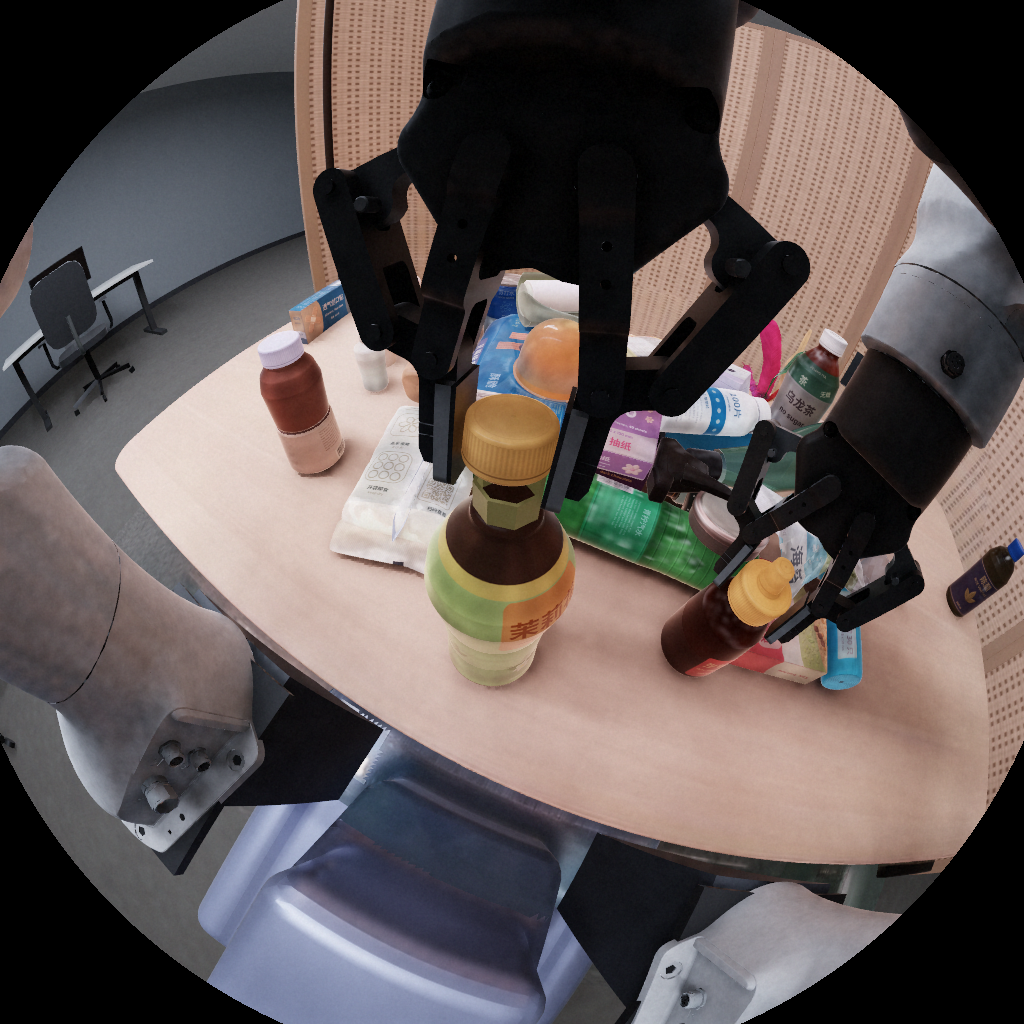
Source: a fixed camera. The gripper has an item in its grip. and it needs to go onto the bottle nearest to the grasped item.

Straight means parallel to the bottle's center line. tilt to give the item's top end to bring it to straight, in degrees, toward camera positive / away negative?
+4°

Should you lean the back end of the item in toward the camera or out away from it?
toward

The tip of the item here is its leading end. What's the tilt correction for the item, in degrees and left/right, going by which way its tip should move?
2° right

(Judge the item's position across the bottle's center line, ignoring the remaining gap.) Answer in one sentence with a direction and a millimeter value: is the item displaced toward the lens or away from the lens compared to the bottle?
It is displaced 3.5 mm away from the lens.

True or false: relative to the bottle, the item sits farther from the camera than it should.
True

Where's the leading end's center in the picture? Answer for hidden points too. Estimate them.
(507, 455)

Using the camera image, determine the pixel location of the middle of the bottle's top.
(510, 477)

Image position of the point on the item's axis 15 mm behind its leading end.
(512, 419)

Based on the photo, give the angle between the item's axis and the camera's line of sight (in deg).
51 degrees

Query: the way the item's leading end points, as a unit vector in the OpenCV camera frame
[-0.11, 0.67, 0.74]

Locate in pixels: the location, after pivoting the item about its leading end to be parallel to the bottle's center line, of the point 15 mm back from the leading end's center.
(510, 421)

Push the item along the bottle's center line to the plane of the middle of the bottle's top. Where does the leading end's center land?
(506, 470)
